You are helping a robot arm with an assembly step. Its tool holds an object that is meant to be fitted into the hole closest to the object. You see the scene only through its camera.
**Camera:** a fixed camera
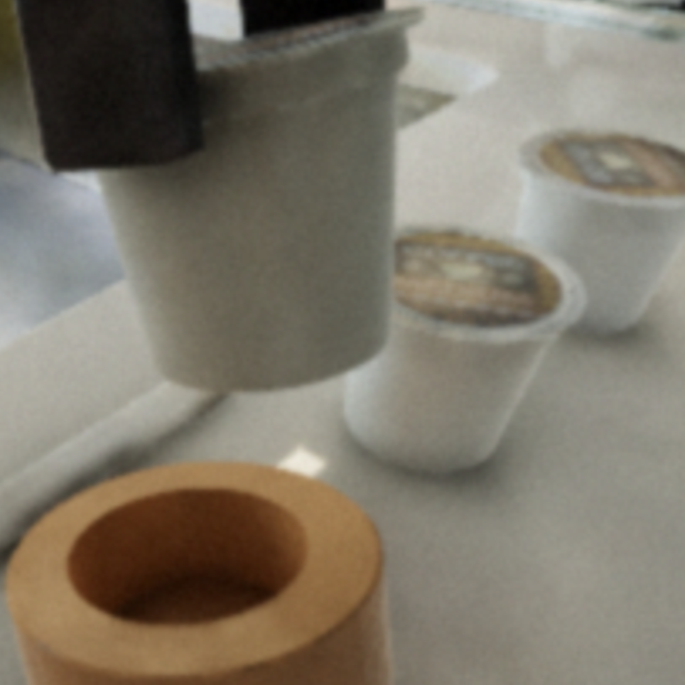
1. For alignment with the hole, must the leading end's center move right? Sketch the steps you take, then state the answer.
Leading end at (266, 345), hole at (183, 548)
Gap along the axis ≈ 34.4 mm
Pushed straight in, it lands at (289, 533)
Its miss has a component of 107.2 px right
Scale that way ≈ 5.97 px/mm
Offset = 107.2 / 5.97 = 18.0 mm
Answer: No
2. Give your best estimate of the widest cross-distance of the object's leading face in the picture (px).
243 px
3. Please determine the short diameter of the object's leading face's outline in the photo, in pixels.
87 px
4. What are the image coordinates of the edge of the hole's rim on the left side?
(67, 560)
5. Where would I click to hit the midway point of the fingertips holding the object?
(235, 142)
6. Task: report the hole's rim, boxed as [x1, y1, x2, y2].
[66, 488, 308, 625]
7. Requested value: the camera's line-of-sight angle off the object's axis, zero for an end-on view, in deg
68°
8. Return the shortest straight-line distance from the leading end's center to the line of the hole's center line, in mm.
18.0 mm
